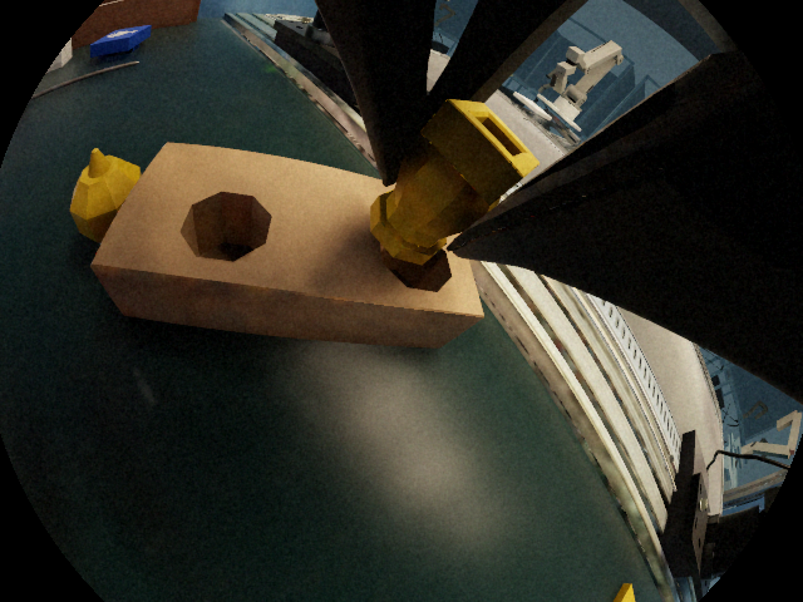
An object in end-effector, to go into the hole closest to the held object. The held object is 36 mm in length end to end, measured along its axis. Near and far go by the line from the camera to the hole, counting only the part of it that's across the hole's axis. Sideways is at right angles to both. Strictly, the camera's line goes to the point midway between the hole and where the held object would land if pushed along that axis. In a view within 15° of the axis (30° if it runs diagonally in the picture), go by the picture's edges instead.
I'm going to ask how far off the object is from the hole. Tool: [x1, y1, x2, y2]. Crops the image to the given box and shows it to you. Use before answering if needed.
[210, 0, 550, 340]
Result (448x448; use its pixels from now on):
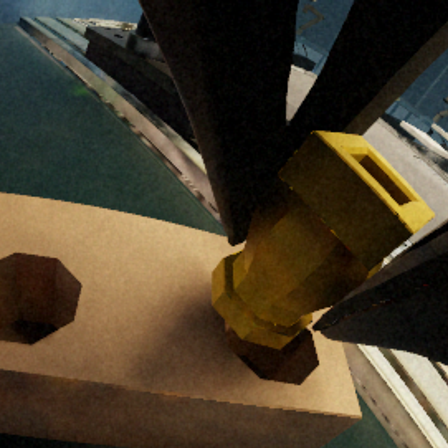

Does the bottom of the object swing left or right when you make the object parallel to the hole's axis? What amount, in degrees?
7 degrees right

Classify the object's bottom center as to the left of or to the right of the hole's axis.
left

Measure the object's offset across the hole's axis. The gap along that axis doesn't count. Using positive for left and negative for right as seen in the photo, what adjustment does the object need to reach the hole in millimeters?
-7 mm

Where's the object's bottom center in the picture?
(256, 303)

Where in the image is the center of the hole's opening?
(273, 338)

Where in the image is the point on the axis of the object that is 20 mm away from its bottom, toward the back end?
(319, 238)

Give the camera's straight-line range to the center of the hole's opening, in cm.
8.3 cm

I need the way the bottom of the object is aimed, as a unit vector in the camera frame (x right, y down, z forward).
[-0.52, 0.39, 0.76]

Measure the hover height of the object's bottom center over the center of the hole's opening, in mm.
7

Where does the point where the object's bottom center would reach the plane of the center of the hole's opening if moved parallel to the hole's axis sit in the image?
(242, 324)

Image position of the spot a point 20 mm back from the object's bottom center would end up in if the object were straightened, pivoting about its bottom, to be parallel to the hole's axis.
(308, 228)

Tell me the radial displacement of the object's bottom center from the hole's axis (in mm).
7
